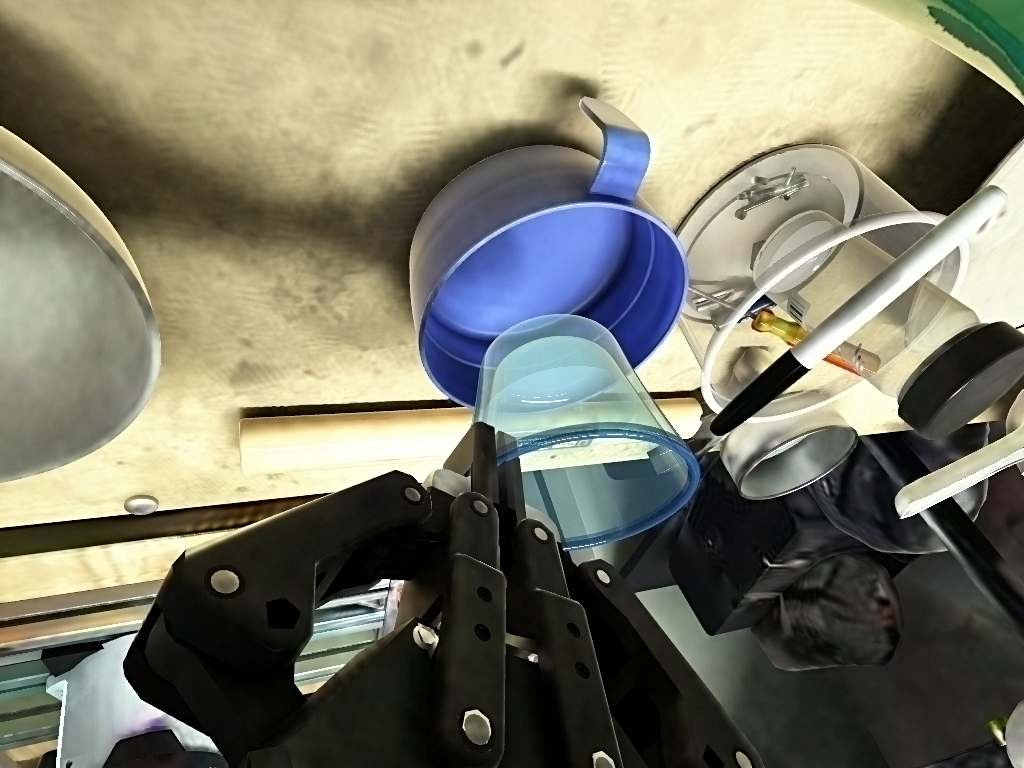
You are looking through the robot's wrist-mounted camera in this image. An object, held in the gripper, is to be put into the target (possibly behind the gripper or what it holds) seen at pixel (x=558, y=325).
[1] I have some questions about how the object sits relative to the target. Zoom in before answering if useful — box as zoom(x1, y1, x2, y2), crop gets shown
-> zoom(290, 70, 800, 580)
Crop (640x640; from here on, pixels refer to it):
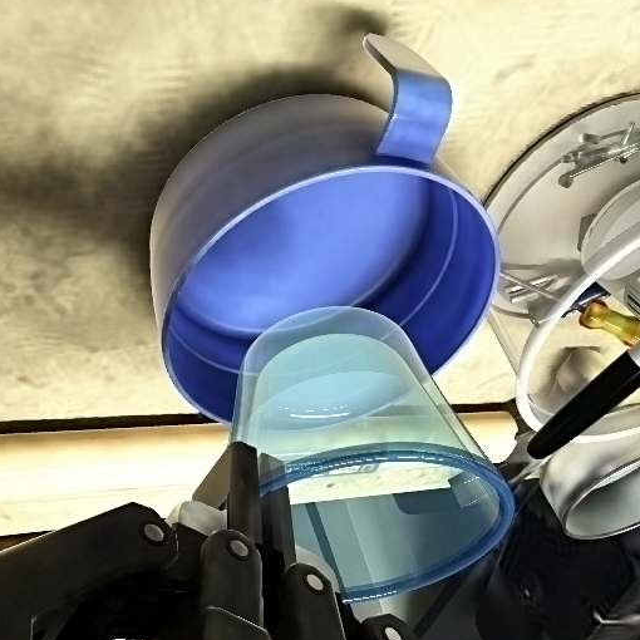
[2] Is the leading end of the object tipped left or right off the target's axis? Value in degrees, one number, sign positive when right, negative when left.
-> +9
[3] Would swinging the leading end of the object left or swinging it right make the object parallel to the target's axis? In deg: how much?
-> 9° left
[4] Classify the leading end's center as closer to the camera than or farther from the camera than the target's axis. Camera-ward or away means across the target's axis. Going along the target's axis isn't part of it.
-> Farther
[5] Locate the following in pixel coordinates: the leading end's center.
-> [324, 361]
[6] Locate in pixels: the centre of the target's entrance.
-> [336, 321]
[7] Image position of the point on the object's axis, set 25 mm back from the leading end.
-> [338, 427]
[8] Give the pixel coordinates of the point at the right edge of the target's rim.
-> [495, 248]
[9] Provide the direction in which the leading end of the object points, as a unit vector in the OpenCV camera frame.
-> [-0.12, -0.79, 0.61]
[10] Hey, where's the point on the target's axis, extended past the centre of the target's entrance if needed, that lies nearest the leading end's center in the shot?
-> [343, 336]
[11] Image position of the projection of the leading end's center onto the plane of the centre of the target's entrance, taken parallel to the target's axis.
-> [318, 346]
